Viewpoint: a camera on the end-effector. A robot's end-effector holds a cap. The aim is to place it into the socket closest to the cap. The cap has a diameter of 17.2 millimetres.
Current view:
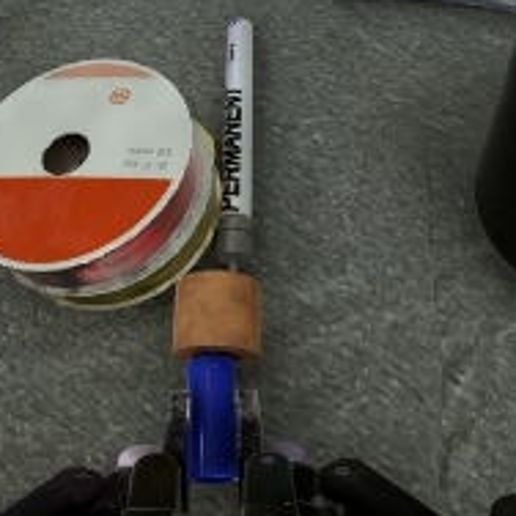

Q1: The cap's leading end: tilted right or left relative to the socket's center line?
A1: Left
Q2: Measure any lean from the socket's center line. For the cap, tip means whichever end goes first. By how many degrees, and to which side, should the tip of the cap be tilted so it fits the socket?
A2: 3.7° to the right
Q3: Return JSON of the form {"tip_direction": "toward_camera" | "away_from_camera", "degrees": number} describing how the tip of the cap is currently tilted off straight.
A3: {"tip_direction": "away_from_camera", "degrees": 5.2}
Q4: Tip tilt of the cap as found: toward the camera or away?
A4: As found, the tip is tilted 5.2° away from the camera.
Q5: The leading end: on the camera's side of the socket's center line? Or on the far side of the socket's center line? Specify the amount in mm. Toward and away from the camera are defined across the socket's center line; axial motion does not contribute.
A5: Can't tell exactly from this view: probably between 8 mm to the camera's side and 7 mm to the far side. I'd look again from closer, or from another side.
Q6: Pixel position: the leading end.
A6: (210, 363)
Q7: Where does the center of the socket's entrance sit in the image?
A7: (216, 357)
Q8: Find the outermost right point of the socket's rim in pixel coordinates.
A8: (243, 358)
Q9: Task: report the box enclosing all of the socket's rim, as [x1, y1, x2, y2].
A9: [190, 350, 243, 364]
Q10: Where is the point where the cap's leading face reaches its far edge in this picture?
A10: (210, 371)
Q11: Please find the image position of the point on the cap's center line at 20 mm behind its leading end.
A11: (212, 419)
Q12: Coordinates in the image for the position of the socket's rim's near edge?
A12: (216, 350)
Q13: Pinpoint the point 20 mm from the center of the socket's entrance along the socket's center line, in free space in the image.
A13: (214, 415)
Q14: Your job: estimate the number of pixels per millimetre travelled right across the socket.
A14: 2.9
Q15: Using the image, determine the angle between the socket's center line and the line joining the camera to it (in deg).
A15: 74.9
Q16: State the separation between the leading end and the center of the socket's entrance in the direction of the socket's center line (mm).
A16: 1
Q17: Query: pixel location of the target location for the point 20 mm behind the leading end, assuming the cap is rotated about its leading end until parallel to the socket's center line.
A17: (208, 420)
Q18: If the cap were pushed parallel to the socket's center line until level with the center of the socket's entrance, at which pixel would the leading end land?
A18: (210, 359)
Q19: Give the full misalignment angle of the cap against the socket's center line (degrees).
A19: 6.4
